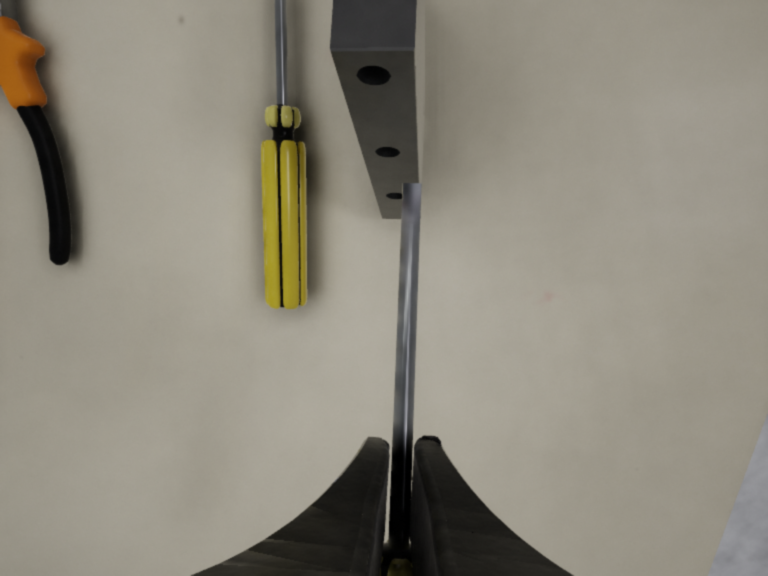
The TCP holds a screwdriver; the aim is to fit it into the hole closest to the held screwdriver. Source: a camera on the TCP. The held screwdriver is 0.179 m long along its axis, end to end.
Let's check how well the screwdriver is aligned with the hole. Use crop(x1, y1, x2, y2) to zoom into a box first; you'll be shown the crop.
crop(330, 100, 530, 300)
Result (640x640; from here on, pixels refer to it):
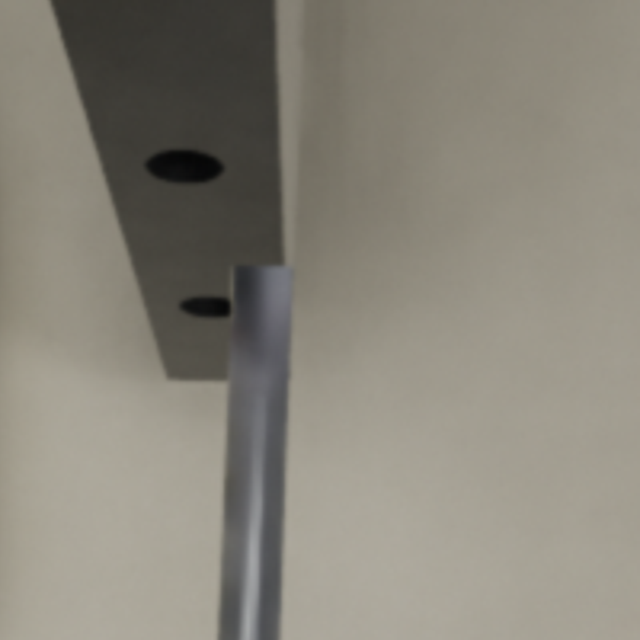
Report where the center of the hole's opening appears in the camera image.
(184, 167)
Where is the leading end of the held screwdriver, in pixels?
(262, 268)
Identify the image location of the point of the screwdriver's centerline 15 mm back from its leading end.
(256, 442)
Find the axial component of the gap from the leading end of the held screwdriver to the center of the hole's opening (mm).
8.8
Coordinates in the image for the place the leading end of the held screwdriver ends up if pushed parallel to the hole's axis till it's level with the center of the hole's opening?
(266, 168)
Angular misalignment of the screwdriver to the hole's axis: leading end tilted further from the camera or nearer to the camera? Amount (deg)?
1° further
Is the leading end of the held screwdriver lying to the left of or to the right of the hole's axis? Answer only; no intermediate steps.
right
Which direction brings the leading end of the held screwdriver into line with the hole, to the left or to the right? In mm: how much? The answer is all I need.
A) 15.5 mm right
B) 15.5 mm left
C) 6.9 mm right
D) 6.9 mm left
D
